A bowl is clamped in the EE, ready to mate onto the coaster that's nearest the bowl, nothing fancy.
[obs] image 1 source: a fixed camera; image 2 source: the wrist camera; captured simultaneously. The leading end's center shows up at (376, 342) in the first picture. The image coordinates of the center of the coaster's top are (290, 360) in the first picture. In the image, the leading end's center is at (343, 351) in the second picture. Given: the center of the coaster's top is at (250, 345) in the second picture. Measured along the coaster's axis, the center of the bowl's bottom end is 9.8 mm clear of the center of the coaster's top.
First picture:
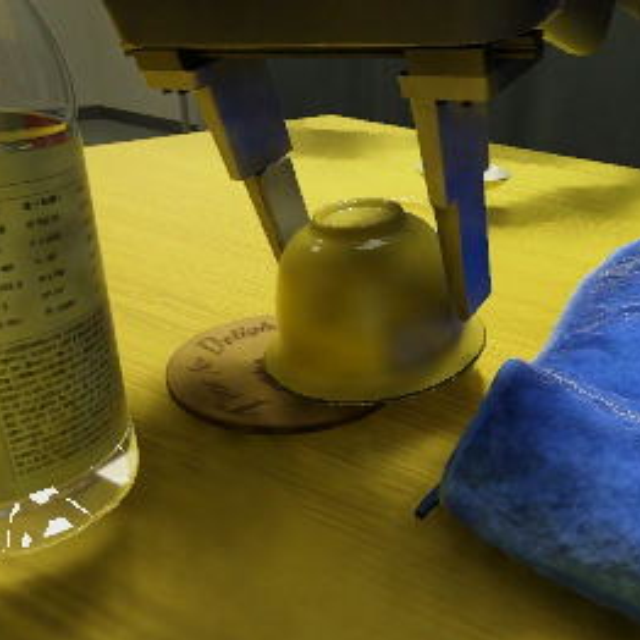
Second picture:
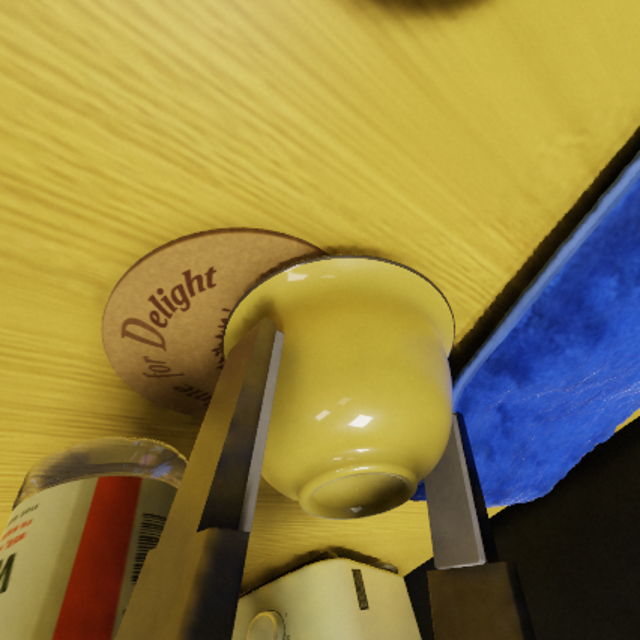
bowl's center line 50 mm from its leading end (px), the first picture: (359, 227)
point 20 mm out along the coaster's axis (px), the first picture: (289, 316)
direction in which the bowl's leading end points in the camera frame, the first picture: [0.06, 0.86, 0.51]
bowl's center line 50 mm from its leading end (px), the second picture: (357, 476)
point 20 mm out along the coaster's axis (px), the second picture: (253, 384)
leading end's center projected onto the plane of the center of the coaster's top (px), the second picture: (337, 335)
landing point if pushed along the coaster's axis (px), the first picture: (375, 363)
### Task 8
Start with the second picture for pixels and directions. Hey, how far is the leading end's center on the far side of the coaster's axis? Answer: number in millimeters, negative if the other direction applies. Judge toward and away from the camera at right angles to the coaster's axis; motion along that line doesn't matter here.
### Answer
5
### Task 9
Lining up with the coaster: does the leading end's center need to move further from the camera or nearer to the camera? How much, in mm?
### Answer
nearer, 5 mm
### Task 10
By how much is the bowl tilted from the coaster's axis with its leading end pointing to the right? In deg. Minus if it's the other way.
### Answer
9.1
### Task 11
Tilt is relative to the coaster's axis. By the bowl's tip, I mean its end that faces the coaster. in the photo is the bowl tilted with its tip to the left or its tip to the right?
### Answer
right
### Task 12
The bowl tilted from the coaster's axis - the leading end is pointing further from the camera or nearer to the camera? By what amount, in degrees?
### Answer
nearer, 1.2°
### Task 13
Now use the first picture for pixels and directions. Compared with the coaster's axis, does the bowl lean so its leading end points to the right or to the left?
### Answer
right
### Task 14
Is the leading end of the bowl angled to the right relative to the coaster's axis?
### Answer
yes
